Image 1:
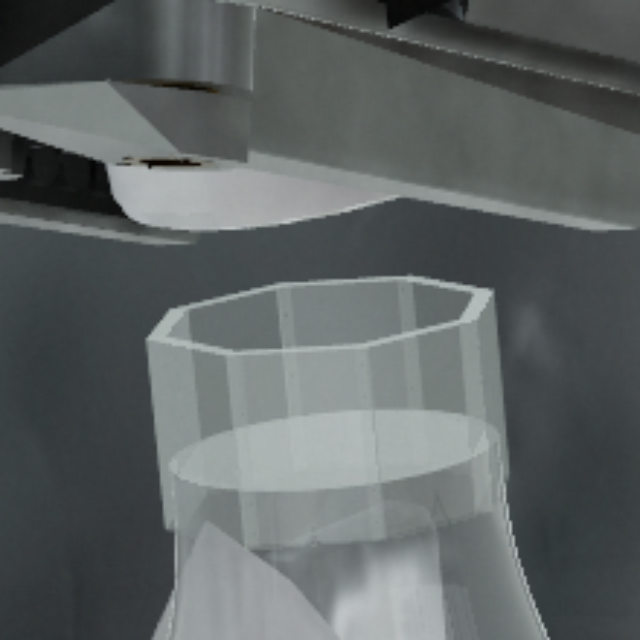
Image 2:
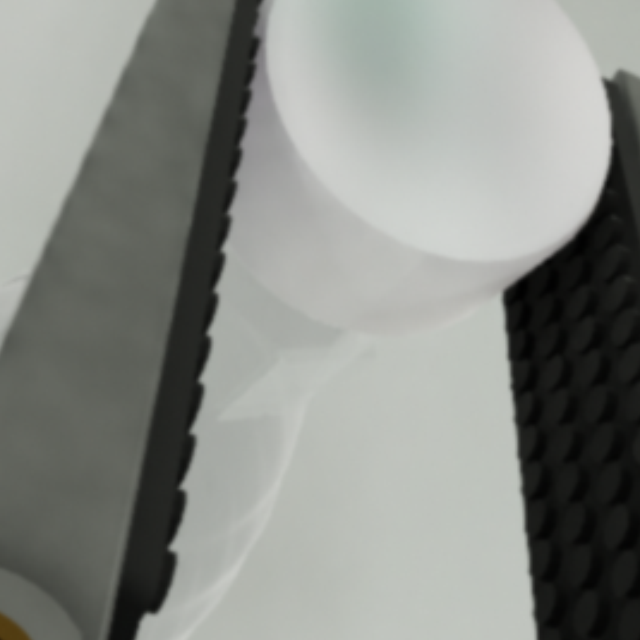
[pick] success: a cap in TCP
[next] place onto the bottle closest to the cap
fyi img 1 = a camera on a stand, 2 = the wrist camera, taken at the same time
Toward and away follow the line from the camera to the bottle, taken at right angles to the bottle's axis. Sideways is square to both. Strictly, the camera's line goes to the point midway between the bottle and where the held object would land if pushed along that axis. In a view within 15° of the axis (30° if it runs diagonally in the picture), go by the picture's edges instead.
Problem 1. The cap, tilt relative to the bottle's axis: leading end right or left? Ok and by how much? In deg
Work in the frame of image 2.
Right, 1.0°

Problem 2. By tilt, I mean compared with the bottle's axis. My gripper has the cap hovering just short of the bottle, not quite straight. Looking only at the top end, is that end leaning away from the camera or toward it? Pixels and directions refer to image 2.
Toward the camera.

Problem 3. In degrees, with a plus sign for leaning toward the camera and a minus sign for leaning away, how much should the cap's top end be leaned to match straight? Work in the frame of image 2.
-7.8°

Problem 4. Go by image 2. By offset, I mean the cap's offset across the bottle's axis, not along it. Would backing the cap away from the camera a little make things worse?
Yes

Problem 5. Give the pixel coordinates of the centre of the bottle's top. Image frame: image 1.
(318,313)

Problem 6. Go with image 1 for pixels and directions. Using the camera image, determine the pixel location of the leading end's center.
(326,172)

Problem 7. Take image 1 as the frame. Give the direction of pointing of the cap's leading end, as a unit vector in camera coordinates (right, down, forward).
[0.21, 0.94, 0.28]

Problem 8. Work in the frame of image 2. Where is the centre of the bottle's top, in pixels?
(297,239)

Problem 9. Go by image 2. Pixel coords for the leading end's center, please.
(359,176)

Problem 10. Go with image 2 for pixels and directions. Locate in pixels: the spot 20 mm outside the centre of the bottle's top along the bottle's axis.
(399,138)

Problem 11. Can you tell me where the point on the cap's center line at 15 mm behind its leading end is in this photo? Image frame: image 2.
(429,102)

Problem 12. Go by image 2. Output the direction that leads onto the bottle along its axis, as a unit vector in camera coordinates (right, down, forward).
[-0.49, 0.49, 0.72]

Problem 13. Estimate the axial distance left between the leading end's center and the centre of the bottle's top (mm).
11.0 mm

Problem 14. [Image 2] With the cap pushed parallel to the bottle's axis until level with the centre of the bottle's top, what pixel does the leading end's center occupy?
(306,230)

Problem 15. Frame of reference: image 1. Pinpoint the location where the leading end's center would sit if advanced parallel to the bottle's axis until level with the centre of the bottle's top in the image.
(337,309)

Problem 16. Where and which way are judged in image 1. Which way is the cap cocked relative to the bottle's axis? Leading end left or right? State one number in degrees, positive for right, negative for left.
7.3

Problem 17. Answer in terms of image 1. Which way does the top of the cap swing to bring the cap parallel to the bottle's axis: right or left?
Right

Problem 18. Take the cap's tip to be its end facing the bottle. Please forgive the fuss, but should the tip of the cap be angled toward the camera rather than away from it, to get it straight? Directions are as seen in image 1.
Yes

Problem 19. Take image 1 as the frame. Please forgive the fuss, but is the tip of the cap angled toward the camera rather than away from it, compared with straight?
No
